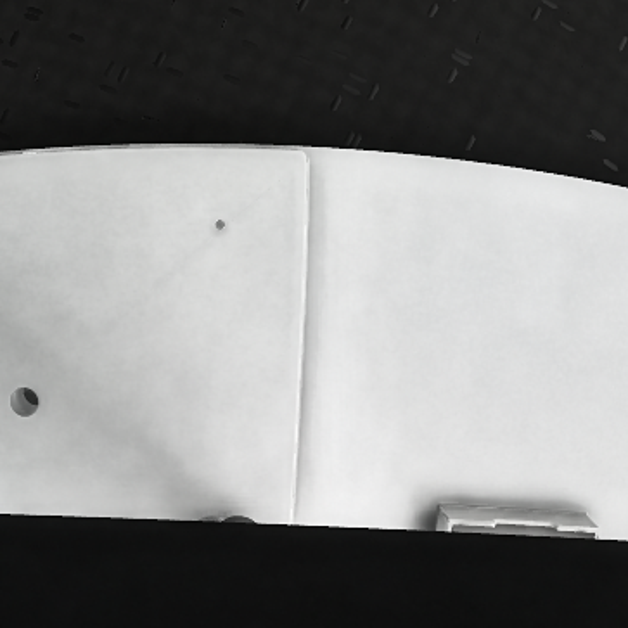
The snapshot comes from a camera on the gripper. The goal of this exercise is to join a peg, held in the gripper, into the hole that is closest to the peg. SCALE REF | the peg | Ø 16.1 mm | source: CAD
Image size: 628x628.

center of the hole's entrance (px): (213,541)
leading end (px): (238,541)
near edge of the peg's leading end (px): (240,515)
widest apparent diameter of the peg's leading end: 53 px
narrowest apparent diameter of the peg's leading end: 50 px
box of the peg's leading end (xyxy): [211, 515, 264, 566]
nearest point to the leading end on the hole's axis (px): (212,548)
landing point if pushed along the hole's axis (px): (238,533)
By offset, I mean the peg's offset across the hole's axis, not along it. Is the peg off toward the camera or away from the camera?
toward the camera
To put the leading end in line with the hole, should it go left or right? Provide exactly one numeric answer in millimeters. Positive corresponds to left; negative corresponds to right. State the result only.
+7.5
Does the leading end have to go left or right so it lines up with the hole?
left
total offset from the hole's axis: 8.3 mm
